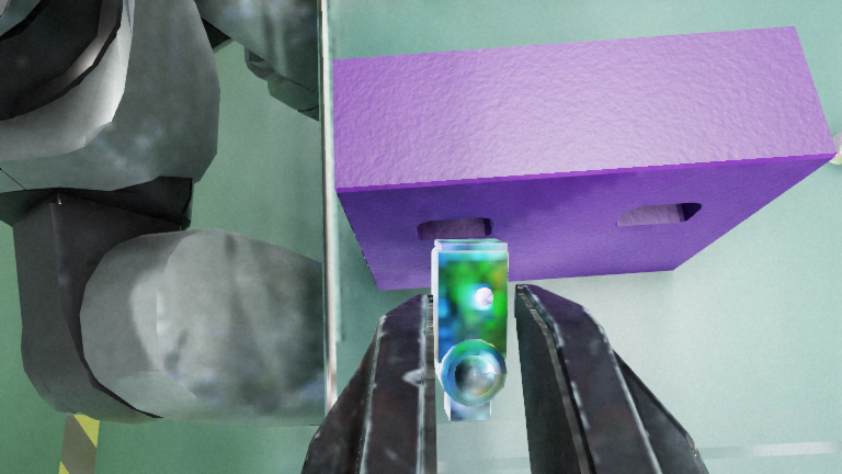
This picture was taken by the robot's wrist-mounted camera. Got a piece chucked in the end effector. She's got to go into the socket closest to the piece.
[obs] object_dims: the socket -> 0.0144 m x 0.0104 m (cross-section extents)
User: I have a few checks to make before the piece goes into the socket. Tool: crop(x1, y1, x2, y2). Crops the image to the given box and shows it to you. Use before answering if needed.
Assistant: crop(300, 154, 620, 474)
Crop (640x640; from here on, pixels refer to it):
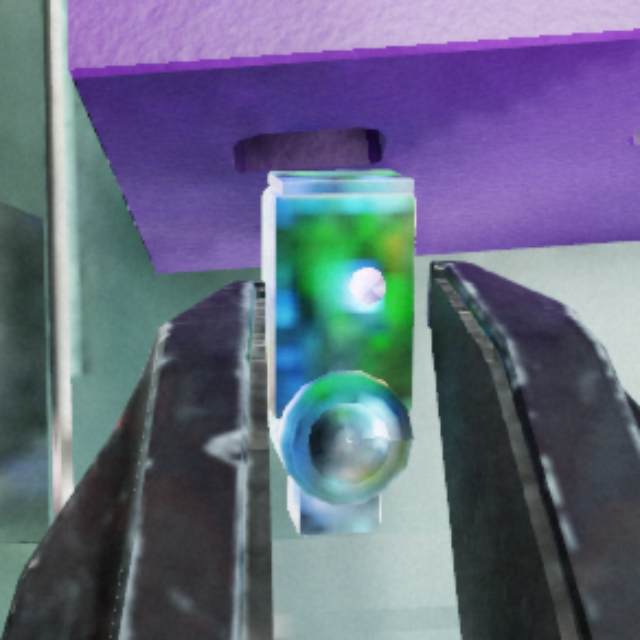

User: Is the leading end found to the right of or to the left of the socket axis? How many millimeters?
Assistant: Right, 2.6 mm

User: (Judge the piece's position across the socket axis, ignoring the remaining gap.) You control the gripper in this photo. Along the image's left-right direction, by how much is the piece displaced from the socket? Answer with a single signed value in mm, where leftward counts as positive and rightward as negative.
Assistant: -2.6 mm
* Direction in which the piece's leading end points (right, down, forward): [0.00, -1.00, -0.10]

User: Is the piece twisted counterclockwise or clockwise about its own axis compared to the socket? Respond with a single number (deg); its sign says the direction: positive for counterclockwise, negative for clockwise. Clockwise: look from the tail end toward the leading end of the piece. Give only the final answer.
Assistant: -8
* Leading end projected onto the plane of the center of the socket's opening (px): x=335, y=132

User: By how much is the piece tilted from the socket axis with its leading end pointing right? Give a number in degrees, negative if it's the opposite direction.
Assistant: 5

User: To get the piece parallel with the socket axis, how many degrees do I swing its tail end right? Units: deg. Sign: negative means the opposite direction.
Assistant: 5

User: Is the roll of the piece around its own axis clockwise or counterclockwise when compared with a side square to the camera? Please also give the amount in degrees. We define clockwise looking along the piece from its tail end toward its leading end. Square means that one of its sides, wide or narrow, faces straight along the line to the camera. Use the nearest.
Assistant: Clockwise, 12°

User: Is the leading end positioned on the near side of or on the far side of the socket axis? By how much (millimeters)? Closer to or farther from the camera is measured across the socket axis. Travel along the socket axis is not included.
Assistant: Near side, 4.1 mm
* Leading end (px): x=339, y=174
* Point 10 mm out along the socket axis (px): x=317, y=253

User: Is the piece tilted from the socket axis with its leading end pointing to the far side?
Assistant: No

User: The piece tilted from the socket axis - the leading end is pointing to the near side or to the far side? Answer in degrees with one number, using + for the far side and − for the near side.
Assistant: -24

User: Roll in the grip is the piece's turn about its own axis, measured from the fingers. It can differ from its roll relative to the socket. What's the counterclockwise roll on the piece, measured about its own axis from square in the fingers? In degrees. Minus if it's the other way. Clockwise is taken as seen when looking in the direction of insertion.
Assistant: -8
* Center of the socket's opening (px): x=308, y=150
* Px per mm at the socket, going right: 10.7
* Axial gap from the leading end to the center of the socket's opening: 4.0 mm
